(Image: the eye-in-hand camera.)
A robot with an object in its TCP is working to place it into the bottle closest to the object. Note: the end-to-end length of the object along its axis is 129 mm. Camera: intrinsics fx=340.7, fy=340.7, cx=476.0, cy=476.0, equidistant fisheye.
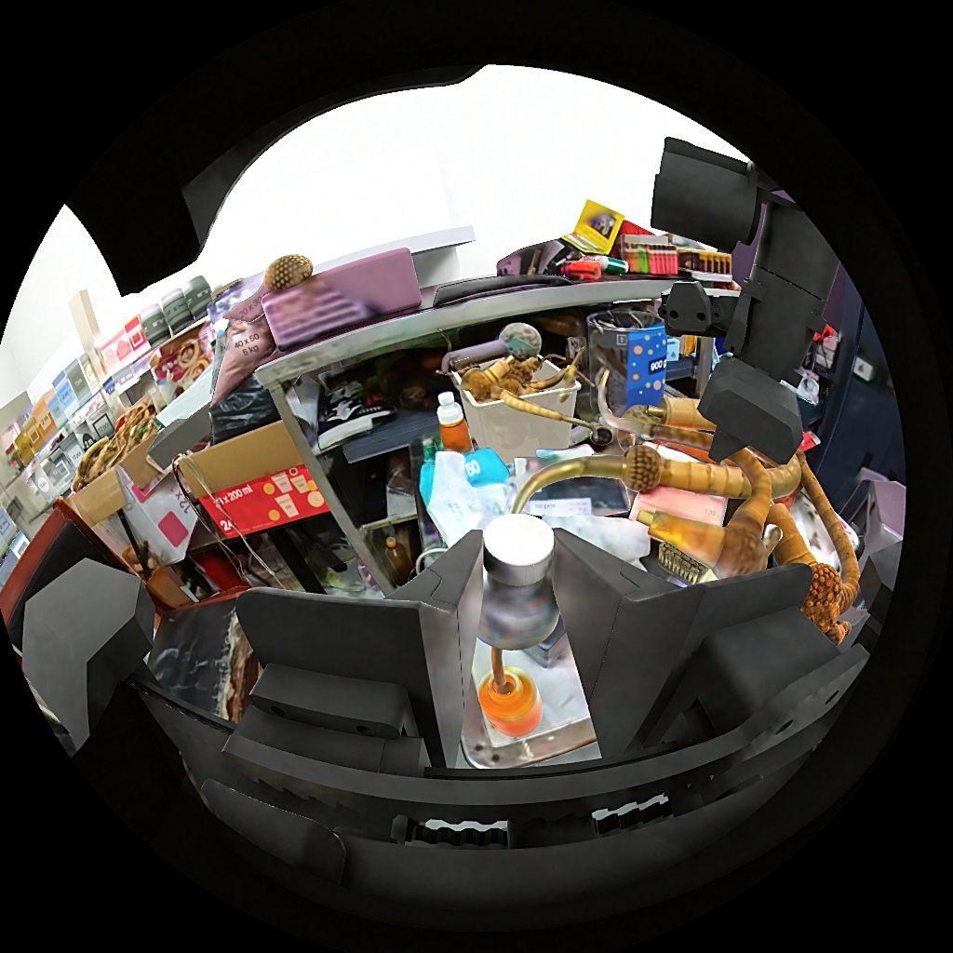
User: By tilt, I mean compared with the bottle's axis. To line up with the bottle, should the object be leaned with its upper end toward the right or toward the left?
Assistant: Its upper end should be leaned toward the left.
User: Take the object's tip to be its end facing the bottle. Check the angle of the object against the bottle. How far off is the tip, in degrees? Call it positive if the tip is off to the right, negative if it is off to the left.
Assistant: -9°
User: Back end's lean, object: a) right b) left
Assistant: a
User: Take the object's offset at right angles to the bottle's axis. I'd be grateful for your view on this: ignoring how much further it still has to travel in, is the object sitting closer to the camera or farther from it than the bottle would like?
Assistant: closer
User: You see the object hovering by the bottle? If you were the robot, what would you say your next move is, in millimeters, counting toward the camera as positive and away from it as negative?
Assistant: -2.5 mm
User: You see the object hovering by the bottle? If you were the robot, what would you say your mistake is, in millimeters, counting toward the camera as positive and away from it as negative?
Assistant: +2.5 mm
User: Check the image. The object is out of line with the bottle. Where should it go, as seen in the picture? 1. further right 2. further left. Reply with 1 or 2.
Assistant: 1
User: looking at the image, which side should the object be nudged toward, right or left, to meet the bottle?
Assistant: right
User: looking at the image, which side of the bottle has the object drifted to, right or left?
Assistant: left
